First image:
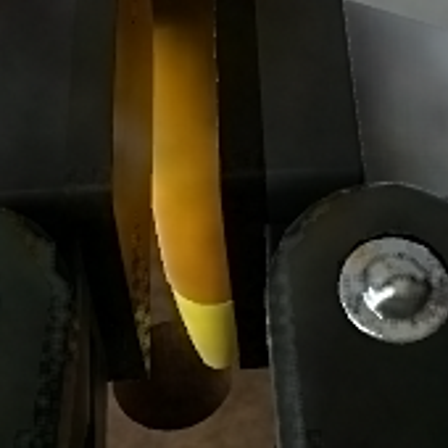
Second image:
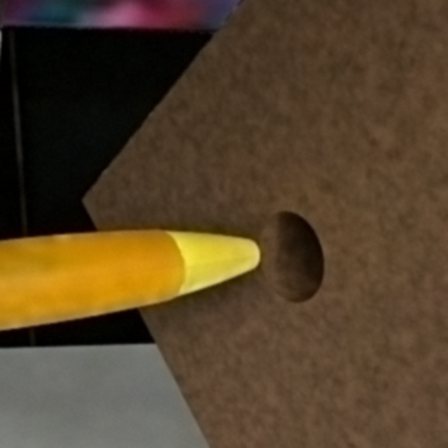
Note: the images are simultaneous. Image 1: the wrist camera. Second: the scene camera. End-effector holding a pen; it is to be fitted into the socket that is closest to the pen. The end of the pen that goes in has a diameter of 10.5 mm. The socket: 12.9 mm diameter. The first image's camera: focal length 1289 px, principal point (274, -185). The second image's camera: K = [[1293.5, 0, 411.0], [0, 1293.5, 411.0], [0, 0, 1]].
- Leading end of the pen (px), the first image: (220, 350)
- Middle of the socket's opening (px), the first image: (173, 373)
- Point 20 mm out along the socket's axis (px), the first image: (154, 249)
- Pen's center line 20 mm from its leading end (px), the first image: (210, 235)
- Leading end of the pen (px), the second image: (250, 254)
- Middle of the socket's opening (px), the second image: (290, 257)
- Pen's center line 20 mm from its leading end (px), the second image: (135, 268)
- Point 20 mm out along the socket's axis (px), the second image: (179, 283)
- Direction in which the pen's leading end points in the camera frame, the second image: [0.66, -0.18, 0.73]
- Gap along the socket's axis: 2.8 mm
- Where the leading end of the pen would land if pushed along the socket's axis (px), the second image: (265, 250)
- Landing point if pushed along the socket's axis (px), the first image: (221, 366)
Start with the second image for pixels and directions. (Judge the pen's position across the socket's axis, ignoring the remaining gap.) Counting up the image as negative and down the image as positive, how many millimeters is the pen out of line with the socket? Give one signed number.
-1.7 mm
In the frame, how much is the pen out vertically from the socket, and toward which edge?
1.7 mm, toward the top edge
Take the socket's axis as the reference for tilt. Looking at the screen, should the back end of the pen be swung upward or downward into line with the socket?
downward
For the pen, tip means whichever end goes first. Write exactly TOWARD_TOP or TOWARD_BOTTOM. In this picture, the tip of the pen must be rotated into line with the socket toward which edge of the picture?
TOWARD_TOP
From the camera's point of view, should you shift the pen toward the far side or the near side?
The near side
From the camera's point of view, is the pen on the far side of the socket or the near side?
The far side
